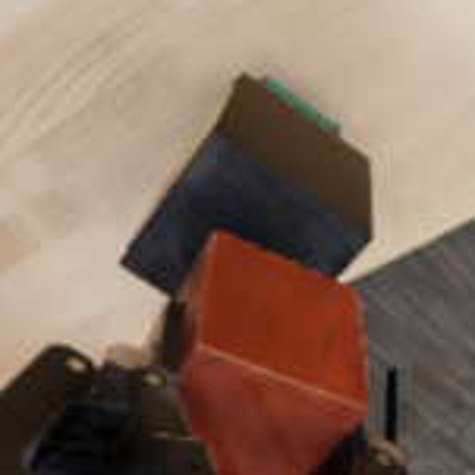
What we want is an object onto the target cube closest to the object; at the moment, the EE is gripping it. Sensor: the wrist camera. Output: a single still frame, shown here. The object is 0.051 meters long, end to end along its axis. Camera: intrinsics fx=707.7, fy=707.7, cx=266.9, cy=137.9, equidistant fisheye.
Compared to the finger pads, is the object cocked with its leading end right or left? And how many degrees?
0°
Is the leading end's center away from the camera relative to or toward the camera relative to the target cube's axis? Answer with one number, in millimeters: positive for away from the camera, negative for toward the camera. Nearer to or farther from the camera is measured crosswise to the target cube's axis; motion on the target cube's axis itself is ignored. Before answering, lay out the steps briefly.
Leading end at x=253, y=314, target cube at x=240, y=253
Gap along the axis ≈ 25.5 mm
Pushed straight on, it lands at x=262, y=272
Its miss has a component of 12.9 px away from the camera
Scale that way ≈ 2.4 px/mm
Offset = 12.9 / 2.4 = 5.4 mm
Answer: +5.4
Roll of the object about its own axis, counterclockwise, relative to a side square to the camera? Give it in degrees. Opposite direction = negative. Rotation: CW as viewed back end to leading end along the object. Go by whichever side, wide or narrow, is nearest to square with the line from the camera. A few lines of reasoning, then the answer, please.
Across its leading end, its midline runs from x=182, y=285 to x=320, y=340
Square to the camera, that would run from x=176, y=308 to x=330, y=318
So it's rolled about 23° clockwise
Answer: -23
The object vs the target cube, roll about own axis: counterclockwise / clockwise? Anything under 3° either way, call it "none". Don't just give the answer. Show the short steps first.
Across its leading end, its midline runs from x=182, y=285 to x=320, y=340
Matched to the target cube, that would run from x=186, y=278 to x=315, y=346
So it's rolled about 8° counterclockwise
Answer: Counterclockwise
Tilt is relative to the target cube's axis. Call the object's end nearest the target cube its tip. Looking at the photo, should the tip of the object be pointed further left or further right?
It should be pointed further right.
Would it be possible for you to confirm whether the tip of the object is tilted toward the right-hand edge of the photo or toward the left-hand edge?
It is tilted toward the left-hand edge.
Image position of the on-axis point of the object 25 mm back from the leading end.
x=249, y=368
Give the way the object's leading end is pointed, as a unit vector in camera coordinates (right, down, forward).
[0.03, -0.43, 0.90]
